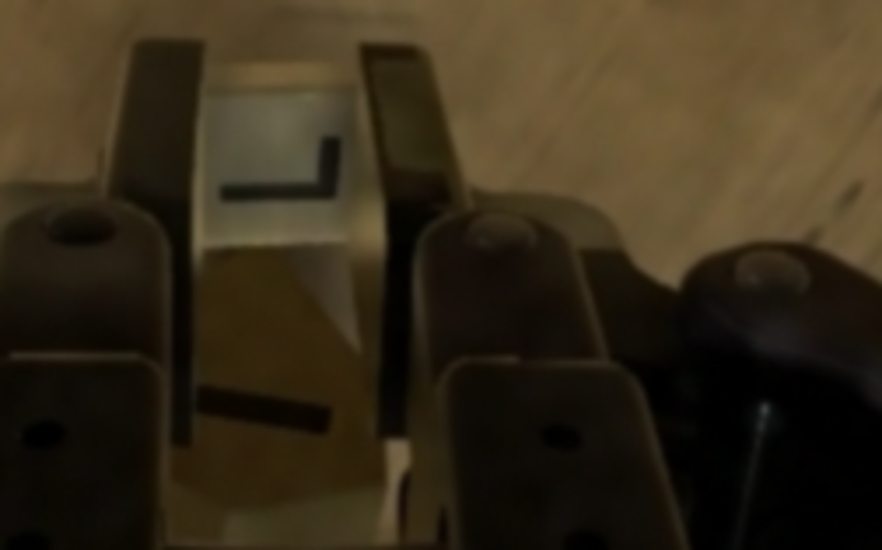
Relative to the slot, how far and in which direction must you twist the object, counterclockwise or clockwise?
Twist it 10° clockwise.
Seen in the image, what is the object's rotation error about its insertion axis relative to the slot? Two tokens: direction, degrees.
anticlockwise 10
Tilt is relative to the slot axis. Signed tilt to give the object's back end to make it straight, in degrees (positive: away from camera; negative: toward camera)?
+11°
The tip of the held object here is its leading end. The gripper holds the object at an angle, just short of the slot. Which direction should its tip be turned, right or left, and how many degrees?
Left, 8 degrees
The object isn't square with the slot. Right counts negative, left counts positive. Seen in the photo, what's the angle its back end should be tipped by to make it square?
-8°
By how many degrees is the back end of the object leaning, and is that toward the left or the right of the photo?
8°, toward the left.
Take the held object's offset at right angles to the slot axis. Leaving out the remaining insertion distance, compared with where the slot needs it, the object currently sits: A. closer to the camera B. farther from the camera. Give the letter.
A
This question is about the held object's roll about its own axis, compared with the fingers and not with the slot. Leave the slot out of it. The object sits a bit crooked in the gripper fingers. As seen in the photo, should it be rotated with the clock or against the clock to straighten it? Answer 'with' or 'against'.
with
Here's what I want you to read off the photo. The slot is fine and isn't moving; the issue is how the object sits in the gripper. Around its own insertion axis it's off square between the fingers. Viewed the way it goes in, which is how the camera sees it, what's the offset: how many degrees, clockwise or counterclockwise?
6 degrees counterclockwise
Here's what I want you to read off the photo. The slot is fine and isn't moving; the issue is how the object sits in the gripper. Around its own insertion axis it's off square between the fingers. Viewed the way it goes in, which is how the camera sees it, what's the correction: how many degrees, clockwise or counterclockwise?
6 degrees clockwise
